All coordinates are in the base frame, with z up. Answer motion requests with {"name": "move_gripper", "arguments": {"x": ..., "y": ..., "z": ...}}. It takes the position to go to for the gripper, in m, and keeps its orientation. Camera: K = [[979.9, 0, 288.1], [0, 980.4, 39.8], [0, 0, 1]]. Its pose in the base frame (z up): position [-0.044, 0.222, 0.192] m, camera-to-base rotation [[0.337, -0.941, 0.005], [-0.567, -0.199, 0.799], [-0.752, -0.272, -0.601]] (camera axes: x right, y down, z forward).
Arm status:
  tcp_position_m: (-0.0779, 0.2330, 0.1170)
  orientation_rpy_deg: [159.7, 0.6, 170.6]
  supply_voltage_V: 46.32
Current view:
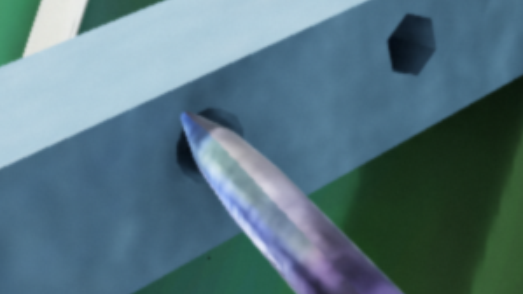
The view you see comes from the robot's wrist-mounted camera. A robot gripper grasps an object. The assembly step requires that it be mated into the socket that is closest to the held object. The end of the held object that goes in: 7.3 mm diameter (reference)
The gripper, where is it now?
(-0.0779, 0.2330, 0.1170)
